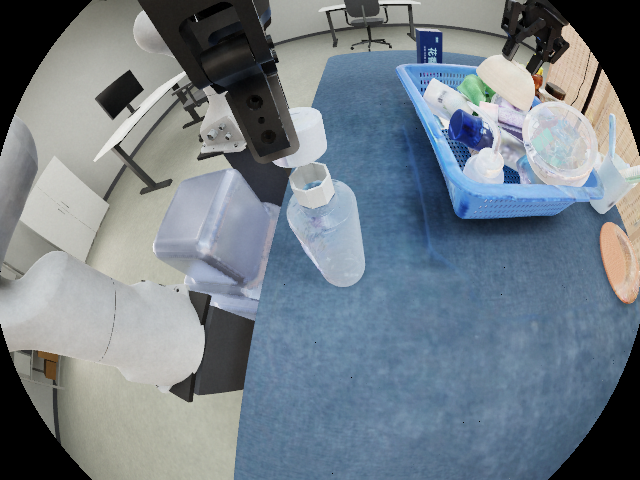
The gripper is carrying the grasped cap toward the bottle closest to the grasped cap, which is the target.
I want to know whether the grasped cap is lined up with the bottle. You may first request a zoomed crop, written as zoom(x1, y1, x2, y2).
zoom(280, 120, 380, 220)
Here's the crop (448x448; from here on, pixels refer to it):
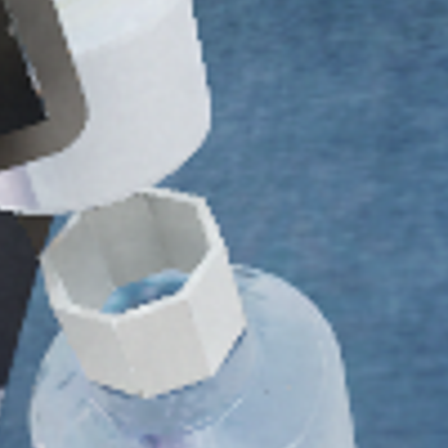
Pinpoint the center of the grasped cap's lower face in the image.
x=85, y=140
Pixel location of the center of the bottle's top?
x=128, y=250
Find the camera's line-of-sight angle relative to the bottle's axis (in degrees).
47°
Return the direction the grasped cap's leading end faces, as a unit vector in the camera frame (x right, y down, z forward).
[0.18, 0.56, 0.81]
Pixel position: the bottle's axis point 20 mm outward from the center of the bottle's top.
x=86, y=147
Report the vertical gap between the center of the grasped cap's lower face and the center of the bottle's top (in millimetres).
21 mm
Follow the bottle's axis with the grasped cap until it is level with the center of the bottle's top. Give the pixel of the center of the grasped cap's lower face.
x=130, y=249
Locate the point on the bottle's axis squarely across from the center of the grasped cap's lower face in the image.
x=84, y=141
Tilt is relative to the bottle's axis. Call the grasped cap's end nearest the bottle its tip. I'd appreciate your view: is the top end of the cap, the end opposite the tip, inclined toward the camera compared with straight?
No
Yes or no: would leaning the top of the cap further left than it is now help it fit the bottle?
yes
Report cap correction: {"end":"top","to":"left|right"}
{"end":"top","to":"left"}
